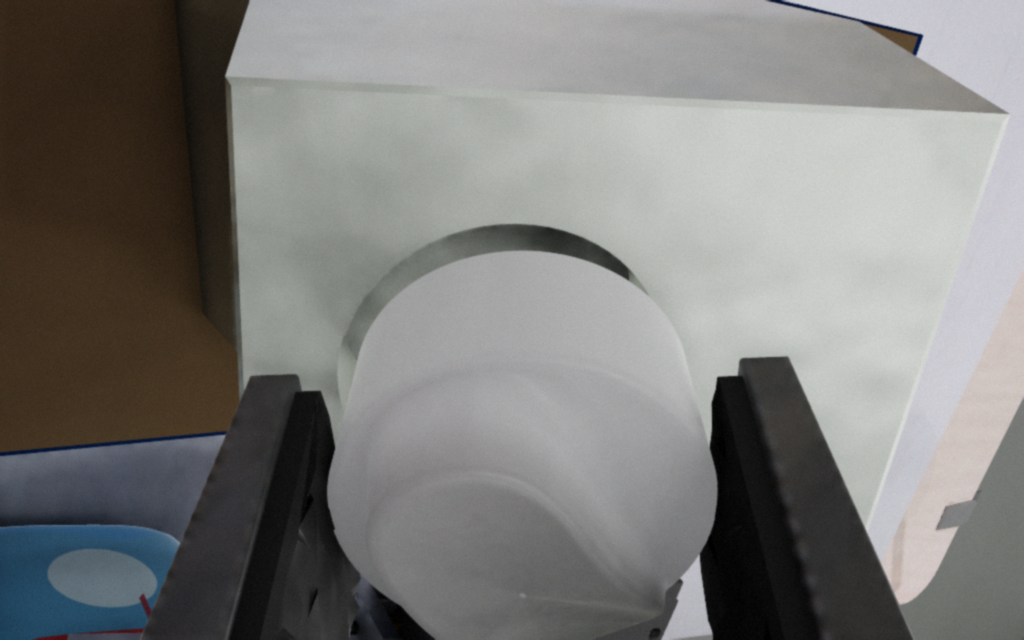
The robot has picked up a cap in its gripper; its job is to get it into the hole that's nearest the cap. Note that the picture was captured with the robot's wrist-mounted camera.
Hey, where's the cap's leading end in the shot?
[521, 392]
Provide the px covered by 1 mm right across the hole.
9.4
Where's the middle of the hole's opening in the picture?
[503, 372]
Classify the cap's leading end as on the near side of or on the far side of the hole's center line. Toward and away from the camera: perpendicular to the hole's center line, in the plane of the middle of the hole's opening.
near side
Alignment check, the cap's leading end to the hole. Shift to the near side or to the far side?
far side
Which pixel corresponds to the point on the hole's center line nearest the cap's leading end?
[518, 436]
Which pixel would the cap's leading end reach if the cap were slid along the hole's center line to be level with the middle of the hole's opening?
[505, 331]
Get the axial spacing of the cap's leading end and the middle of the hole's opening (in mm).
11.3
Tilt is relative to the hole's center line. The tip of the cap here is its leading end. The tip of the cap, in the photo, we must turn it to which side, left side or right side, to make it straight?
left
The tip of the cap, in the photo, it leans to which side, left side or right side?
right
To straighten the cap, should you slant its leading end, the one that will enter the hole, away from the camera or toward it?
away
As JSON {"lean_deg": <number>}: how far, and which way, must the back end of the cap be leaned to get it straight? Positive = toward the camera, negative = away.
{"lean_deg": 3}
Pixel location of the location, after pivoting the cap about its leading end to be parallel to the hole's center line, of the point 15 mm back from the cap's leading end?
[547, 494]
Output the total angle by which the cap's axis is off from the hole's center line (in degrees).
9
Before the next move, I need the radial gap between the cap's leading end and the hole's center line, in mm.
5.1
